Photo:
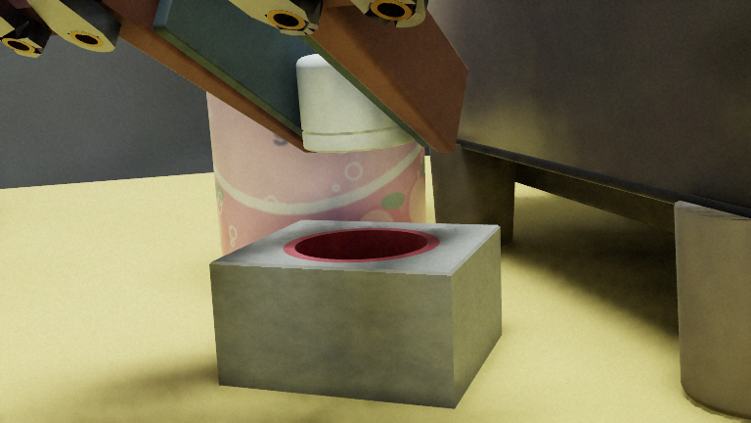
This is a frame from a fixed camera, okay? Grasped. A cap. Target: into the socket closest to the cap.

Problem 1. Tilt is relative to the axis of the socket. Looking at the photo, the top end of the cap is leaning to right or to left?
left

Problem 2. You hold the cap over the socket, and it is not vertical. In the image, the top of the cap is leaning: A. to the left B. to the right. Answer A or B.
A

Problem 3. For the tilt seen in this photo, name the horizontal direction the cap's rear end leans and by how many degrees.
Left, 3°

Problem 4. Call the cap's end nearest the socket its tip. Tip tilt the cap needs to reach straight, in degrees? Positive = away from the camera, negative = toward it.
-3°

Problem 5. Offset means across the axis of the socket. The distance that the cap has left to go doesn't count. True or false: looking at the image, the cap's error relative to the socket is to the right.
True

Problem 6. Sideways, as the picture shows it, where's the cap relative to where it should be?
Too far right
